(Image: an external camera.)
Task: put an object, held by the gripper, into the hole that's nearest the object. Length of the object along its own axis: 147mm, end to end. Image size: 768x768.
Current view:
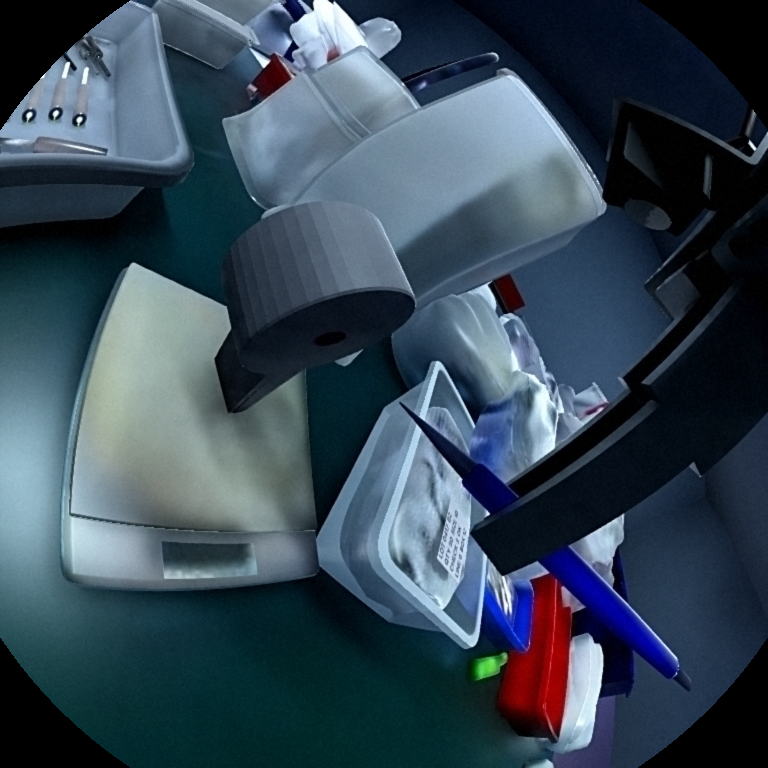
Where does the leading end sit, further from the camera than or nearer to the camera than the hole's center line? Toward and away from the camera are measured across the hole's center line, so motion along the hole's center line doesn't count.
Further
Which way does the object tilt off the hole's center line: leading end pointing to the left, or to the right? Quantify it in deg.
23° left
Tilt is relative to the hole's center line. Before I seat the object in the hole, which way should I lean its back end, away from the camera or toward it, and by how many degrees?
Away from the camera, by 15 degrees.
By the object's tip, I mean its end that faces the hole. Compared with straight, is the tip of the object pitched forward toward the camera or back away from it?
The tip is pitched back away from the camera.
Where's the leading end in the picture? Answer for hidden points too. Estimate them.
(399, 401)
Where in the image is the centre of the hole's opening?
(330, 338)
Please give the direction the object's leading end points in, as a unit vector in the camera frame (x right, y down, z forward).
[-0.67, -0.66, 0.34]
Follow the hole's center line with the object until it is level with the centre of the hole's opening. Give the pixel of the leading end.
(371, 329)
